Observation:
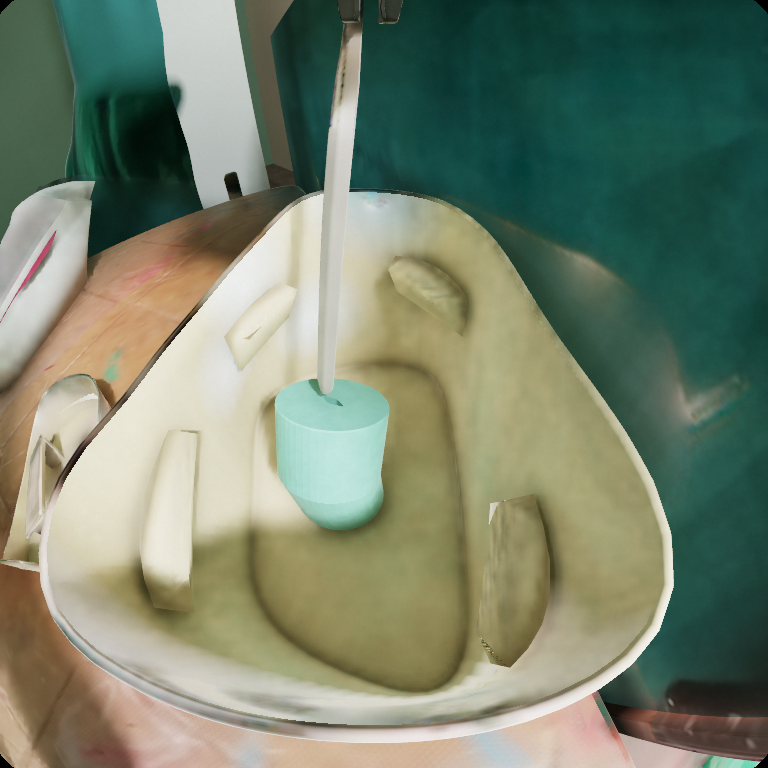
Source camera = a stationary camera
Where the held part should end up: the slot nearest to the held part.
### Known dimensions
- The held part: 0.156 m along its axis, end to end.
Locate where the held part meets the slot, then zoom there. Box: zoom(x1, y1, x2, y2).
zoom(250, 290, 400, 440)
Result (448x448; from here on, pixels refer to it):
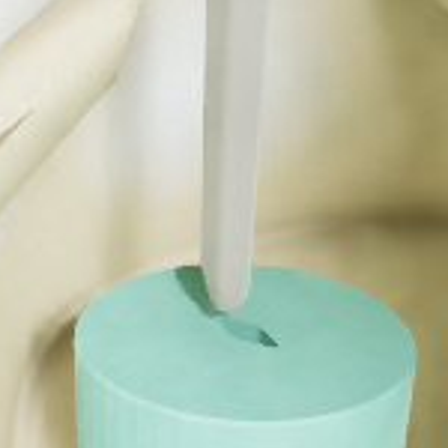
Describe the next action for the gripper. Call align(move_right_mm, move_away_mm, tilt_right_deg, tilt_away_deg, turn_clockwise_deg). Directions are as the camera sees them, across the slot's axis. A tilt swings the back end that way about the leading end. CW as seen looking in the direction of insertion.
align(3.2, 1.7, 2, 8, 0)
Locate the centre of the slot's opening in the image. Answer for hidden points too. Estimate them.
[246, 331]
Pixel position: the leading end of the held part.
[223, 307]
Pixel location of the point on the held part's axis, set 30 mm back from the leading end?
[229, 93]
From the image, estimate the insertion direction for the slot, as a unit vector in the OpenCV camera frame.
[-0.11, 0.91, 0.40]
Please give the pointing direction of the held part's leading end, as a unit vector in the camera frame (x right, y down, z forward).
[-0.10, 0.84, 0.53]
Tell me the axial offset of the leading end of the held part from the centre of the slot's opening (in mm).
4.2 mm
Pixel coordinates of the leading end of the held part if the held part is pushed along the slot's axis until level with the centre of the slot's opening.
[222, 336]
